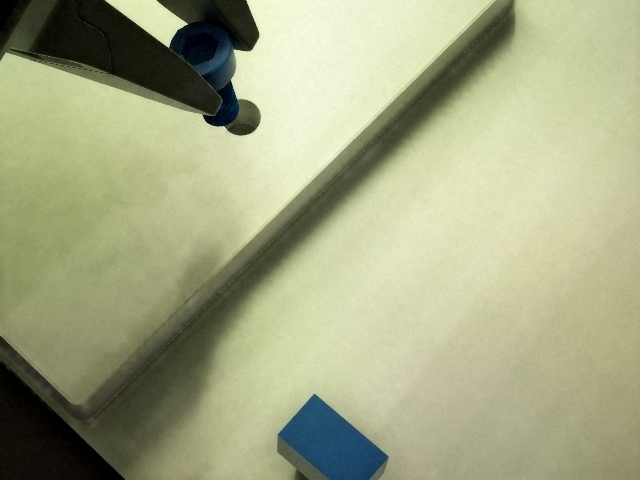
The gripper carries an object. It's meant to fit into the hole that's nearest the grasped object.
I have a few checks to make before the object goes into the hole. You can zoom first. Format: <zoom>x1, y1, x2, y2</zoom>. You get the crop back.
<zoom>100, 30, 310, 240</zoom>
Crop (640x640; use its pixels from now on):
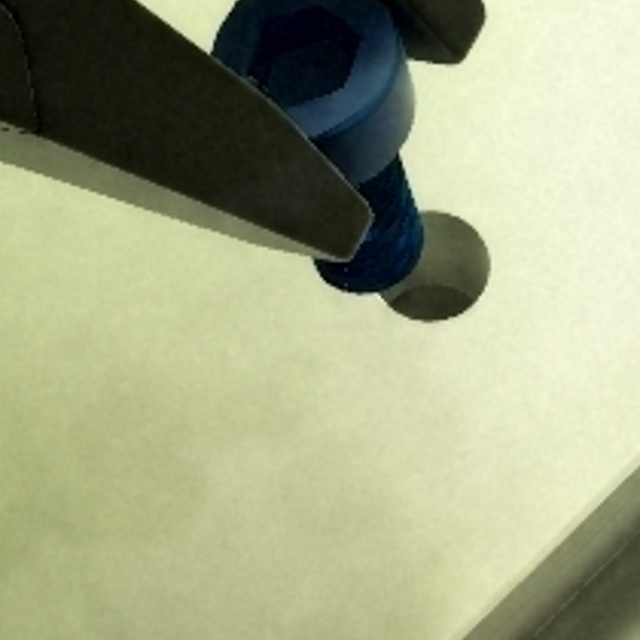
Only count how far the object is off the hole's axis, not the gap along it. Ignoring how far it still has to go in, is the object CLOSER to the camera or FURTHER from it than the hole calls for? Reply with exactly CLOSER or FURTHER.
CLOSER
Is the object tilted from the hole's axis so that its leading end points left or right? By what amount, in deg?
right, 7°
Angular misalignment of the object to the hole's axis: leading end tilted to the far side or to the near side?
near side
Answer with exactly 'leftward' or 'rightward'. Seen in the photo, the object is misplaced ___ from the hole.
leftward
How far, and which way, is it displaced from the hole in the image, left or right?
4.5 mm left
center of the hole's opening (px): x=430, y=265
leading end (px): x=368, y=245
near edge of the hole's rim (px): x=432, y=320
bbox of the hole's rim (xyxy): [371, 211, 489, 320]
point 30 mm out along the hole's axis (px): x=424, y=96
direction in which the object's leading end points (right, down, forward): [0.10, 0.38, 0.92]
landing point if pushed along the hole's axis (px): x=375, y=370
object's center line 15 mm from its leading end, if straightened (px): x=362, y=157
